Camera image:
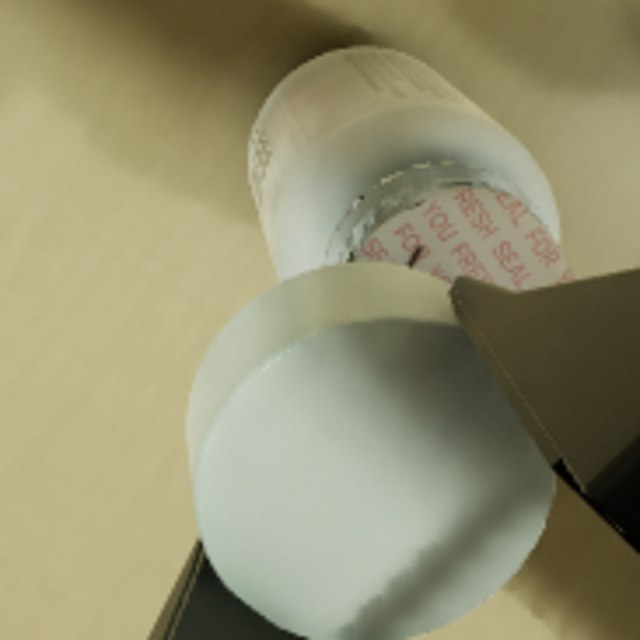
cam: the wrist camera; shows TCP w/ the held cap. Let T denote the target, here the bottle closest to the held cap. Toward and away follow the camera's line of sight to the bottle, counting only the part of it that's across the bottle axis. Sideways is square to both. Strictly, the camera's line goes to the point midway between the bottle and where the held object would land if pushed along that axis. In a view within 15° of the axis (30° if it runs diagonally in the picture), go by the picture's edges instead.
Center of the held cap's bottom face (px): (353, 417)
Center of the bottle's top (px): (462, 307)
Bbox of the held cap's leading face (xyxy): [186, 260, 514, 563]
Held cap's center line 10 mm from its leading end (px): (368, 457)
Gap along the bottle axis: 22.7 mm
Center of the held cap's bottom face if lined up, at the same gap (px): (507, 375)
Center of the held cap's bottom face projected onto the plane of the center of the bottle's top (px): (327, 343)
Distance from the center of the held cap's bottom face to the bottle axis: 21.3 mm
